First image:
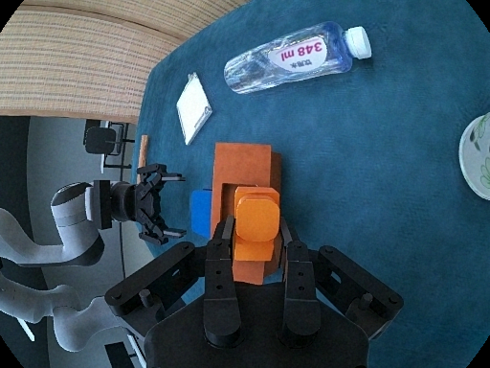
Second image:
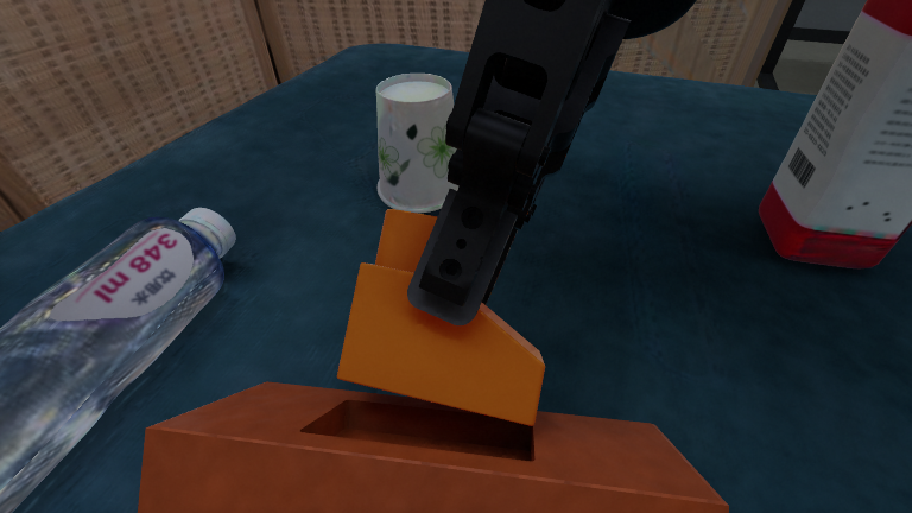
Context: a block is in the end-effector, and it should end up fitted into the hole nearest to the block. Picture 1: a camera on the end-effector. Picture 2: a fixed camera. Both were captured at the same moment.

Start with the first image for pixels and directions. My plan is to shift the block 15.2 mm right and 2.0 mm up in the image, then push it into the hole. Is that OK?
No. That move goes the wrong way. Tilt the block's tail end 8° up in the image, pivoting on its leading end. Shift the block 15.2 mm left and 2.0 mm up in the image. Then guide it straight in.
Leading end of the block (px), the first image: [253, 221]
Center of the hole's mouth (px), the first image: [237, 218]
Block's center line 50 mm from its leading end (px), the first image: [256, 240]
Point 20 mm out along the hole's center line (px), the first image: [236, 220]
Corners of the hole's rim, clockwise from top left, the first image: [221, 182], [257, 184], [253, 251], [218, 249]
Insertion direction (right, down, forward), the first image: [0.02, 0.05, 1.00]
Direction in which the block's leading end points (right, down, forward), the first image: [0.01, -0.08, 1.00]
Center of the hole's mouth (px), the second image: [425, 425]
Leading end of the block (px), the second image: [440, 390]
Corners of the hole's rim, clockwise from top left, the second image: [297, 431], [346, 399], [532, 420], [535, 461]
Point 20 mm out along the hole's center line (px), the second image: [429, 360]
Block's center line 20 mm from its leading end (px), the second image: [451, 333]
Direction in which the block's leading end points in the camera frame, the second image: [-0.19, 0.98, -0.05]
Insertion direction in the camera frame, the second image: [-0.06, 1.00, -0.05]
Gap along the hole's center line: 7.2 mm
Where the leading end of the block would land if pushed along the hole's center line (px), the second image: [438, 411]
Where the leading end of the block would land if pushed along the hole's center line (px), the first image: [253, 220]
